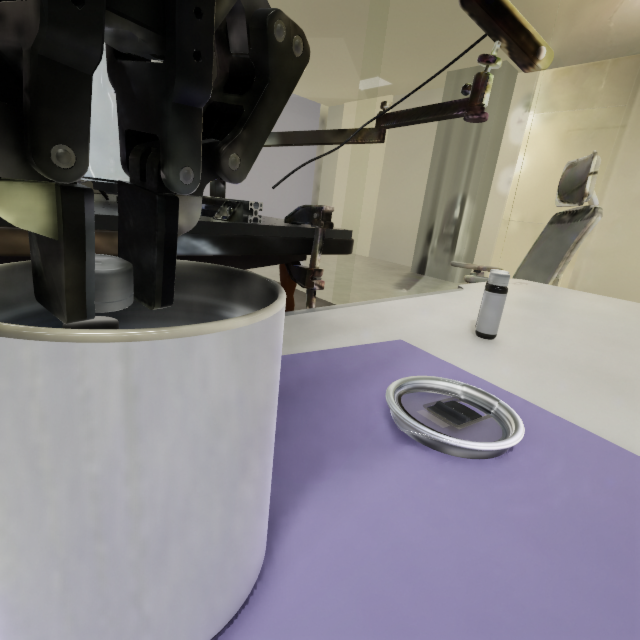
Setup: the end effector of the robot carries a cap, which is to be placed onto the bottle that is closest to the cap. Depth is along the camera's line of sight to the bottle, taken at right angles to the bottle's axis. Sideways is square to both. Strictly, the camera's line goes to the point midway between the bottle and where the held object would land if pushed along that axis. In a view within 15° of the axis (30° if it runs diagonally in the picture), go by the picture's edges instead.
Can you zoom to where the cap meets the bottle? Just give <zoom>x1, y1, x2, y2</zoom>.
<zoom>40, 240, 150, 350</zoom>
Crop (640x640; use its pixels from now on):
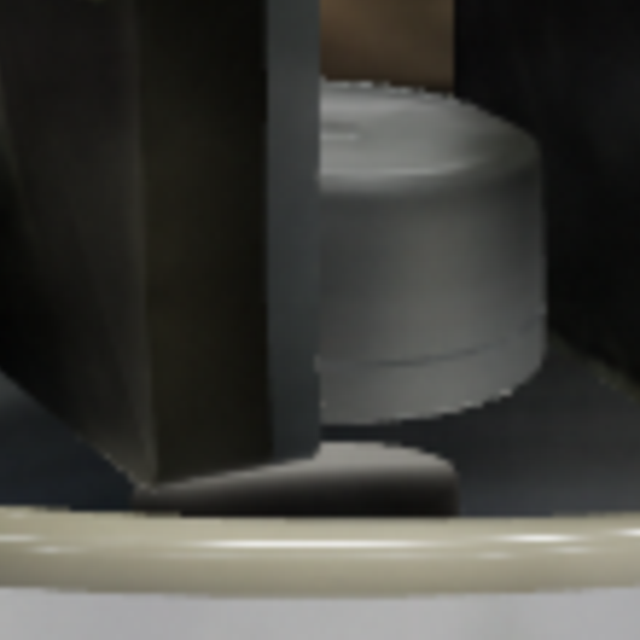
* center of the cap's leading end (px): [335, 353]
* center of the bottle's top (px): [300, 484]
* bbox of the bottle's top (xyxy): [130, 441, 457, 532]
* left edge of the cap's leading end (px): [106, 353]
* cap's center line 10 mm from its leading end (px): [331, 187]
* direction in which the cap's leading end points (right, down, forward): [-0.20, 0.91, 0.36]
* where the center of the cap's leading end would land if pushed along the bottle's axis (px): [344, 474]
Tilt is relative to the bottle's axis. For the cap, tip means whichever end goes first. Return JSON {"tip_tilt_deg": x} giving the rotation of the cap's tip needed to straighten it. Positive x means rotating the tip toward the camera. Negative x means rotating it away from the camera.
{"tip_tilt_deg": 6}
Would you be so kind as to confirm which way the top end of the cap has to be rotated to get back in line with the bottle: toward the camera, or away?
Away
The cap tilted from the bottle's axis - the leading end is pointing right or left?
left
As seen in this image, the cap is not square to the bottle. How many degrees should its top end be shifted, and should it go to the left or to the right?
2 degrees, to the left
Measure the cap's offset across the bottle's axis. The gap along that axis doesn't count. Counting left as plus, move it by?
2.2 mm
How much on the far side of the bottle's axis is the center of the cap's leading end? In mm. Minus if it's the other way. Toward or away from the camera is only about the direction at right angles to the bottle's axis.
1.4
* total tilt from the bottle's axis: 7 degrees
